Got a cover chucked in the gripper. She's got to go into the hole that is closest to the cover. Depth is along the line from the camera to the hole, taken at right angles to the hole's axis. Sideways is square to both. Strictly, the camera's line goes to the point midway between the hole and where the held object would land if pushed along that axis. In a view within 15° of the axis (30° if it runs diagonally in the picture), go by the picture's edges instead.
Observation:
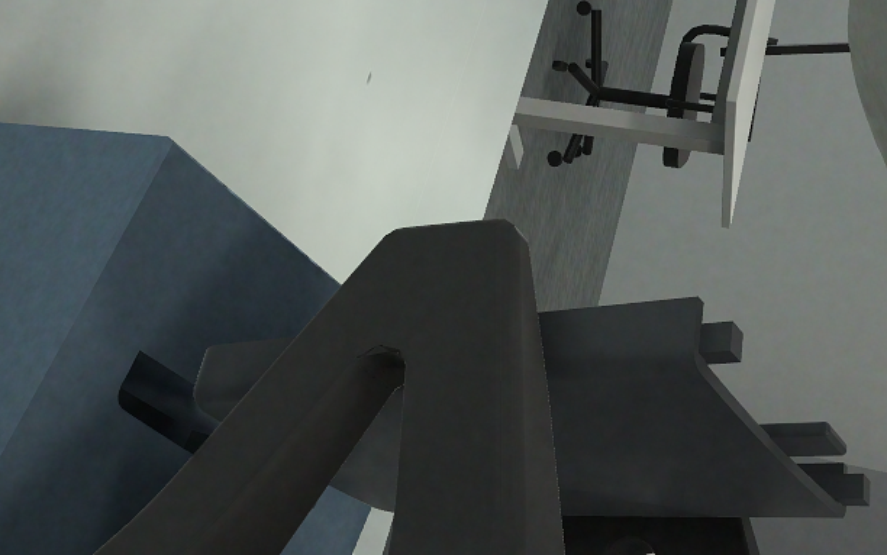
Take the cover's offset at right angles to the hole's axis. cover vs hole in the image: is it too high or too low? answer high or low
high
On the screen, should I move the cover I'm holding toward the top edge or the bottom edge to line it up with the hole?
bottom
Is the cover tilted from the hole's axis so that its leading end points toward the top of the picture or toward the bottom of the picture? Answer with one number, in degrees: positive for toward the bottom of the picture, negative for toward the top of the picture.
13
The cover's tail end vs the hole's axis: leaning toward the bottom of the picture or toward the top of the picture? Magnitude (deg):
13° up
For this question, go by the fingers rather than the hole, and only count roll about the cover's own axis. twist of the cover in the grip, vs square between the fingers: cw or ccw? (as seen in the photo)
ccw
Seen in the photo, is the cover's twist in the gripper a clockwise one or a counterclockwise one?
It's a counterclockwise twist.
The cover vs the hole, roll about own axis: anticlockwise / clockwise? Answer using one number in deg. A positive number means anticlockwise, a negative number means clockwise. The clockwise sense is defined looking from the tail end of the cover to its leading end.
0
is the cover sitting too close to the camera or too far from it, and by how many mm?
too close to the camera, 2.2 mm
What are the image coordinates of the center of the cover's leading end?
(294, 442)
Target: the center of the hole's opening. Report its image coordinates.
(231, 443)
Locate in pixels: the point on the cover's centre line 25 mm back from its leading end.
(474, 435)
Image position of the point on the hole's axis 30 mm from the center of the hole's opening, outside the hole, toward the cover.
(425, 501)
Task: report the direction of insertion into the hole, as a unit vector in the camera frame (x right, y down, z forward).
[-0.81, -0.09, 0.58]
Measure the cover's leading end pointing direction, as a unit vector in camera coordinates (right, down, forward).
[-0.83, 0.14, 0.54]
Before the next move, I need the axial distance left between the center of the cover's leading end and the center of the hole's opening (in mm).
11.5
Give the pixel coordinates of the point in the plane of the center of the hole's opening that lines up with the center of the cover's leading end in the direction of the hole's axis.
(225, 422)
